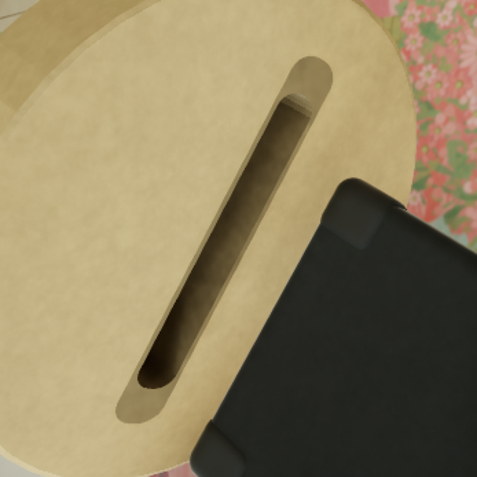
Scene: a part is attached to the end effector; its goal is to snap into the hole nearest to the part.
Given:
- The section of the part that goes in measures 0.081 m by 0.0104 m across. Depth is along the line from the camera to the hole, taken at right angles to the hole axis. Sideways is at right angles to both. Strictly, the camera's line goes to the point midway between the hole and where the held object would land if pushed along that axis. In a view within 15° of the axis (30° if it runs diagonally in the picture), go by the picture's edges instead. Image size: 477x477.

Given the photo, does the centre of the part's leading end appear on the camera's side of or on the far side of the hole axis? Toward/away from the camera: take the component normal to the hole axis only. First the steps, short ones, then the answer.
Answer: Leading end at [270, 319], hole at [225, 243]
Gap along the axis ≈ 19.7 mm
Pushed straight in, it lands at [222, 280]
Its miss has a component of 20.3 px away from the camera
Scale that way ≈ 2.62 px/mm
Offset = 20.3 / 2.62 = 7.7 mm
Final answer: Far side
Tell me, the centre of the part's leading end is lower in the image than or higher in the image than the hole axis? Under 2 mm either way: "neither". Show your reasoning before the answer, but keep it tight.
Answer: Leading end at [270, 319], hole at [225, 243]
Gap along the axis ≈ 19.7 mm
Pushed straight in, it lands at [222, 280]
Its miss has a component of 31.6 px down in the image
Scale that way ≈ 4.01 px/mm
Offset = 31.6 / 4.01 = 7.9 mm
Final answer: Lower
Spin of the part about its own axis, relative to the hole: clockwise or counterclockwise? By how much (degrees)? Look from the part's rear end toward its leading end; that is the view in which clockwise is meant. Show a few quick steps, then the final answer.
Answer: Across its leading end, its midline runs from [193, 460] to [347, 177]
Matched to the hole, that would run from [195, 460] to [345, 176]
So it's rolled about 1° clockwise
Final answer: 1° clockwise
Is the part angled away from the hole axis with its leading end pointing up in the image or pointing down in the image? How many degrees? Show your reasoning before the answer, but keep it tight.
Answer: Leading end at [270, 319]
50 mm back along its center line: [421, 442]
If it were straight, that would be at [421, 442]
The difference has a component of 0.2 px down in the image
At about 4.96 px/mm, that's 0.2 / 4.96 = 0.0 mm
Its rear end leans asin(0.0 / 50) = 0° that way
Final answer: 0°
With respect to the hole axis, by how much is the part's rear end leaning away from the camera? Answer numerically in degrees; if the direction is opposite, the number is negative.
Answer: 0
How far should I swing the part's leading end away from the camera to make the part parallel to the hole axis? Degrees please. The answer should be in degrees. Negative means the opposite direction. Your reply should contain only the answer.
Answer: 0
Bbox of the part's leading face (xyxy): [181, 173, 356, 460]
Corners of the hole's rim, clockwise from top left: [286, 87], [318, 103], [168, 390], [130, 387]
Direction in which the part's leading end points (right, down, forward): [-0.67, -0.38, 0.64]
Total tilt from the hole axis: 0°
